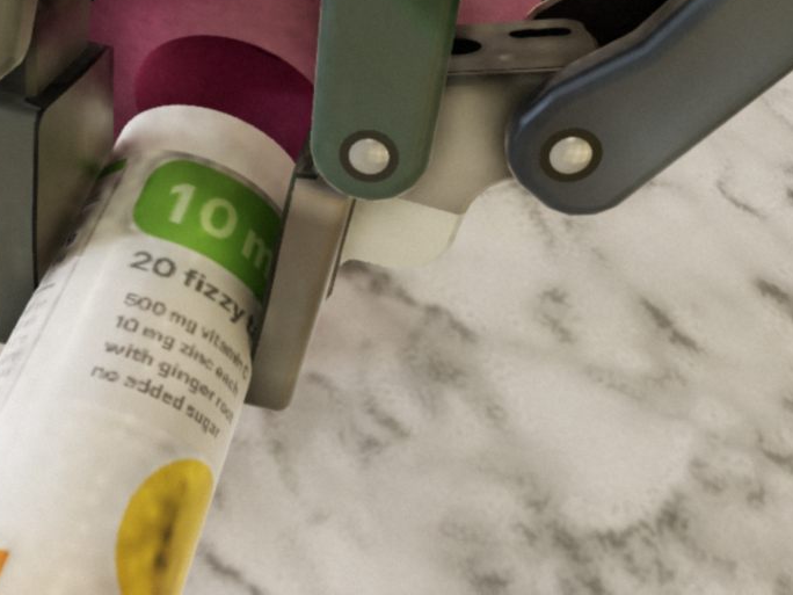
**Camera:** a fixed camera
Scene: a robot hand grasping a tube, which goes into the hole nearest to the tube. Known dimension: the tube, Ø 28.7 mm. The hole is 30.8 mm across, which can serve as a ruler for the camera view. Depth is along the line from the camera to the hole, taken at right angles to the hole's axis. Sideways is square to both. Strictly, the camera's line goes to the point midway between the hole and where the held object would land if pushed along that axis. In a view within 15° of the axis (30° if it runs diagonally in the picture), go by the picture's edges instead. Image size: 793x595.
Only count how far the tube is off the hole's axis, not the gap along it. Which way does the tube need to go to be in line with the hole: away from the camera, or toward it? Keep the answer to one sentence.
It needs to go toward the camera.

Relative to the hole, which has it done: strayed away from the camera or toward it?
away
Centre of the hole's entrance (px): (235, 121)
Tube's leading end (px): (213, 178)
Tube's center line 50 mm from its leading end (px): (75, 504)
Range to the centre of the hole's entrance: 12.2 cm
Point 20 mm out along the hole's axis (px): (192, 223)
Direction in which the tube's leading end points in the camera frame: [0.17, -0.79, 0.59]
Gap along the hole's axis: 8 mm
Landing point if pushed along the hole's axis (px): (228, 142)
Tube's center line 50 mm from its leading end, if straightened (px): (76, 504)
